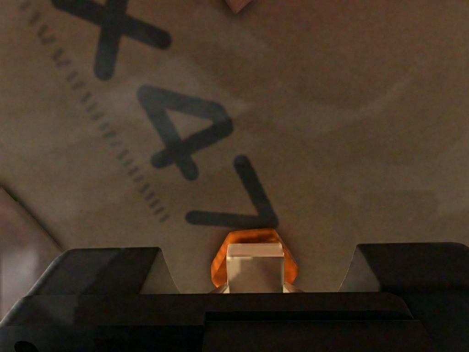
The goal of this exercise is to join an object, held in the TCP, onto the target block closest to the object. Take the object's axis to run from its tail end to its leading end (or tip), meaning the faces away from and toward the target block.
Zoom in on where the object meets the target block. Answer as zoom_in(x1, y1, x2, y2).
zoom_in(150, 162, 340, 352)
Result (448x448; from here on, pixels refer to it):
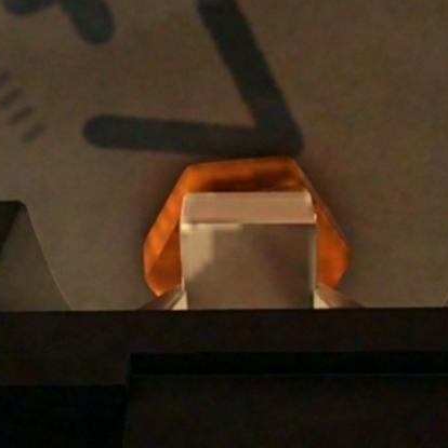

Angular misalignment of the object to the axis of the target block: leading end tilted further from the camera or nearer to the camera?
Further

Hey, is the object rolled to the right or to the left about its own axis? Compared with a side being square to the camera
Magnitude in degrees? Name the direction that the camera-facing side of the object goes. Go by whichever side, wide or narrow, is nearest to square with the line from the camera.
Right, 1°

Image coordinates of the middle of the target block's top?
(250, 269)

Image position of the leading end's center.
(249, 301)

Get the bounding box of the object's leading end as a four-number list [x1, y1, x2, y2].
[184, 189, 310, 404]

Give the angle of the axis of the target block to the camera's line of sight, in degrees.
40°

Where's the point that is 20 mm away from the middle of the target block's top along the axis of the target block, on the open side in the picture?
(266, 327)

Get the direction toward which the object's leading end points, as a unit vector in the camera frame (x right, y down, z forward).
[0.05, -0.23, 0.97]

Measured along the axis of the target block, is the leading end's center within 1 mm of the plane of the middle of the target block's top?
No

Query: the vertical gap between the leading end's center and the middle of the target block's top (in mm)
11 mm

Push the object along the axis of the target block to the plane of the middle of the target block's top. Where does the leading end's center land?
(241, 270)
